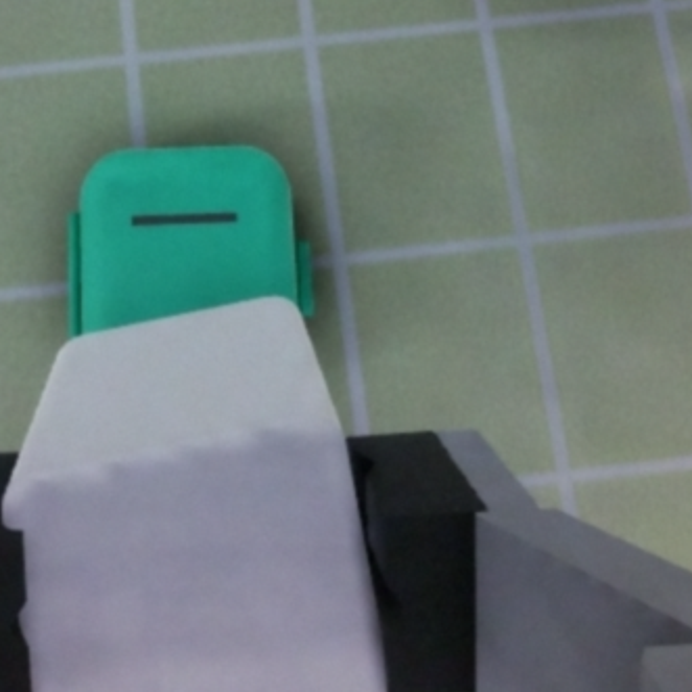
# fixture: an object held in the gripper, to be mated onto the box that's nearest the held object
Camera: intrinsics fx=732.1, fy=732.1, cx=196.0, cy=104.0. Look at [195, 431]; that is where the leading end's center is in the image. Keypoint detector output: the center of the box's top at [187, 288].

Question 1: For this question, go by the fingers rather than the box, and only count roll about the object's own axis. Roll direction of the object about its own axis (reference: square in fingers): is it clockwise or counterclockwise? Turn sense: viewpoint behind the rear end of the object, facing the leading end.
counterclockwise

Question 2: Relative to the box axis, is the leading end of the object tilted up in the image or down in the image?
up

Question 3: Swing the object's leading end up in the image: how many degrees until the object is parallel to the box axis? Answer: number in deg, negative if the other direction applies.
-11.2

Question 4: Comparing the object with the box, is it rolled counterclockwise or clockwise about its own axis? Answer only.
counterclockwise

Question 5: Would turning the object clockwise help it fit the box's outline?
Yes.

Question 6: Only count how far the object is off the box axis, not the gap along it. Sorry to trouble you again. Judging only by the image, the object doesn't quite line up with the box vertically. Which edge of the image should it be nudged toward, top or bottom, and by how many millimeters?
Top, 16.0 mm
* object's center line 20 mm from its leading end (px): [202, 520]
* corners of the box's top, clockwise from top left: [87, 165], [277, 157], [293, 419], [91, 428]
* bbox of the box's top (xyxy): [87, 157, 293, 428]
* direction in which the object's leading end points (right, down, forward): [-0.04, -0.03, 1.00]
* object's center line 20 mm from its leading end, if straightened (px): [196, 482]
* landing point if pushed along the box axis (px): [195, 381]
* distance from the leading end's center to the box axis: 0.0160 m
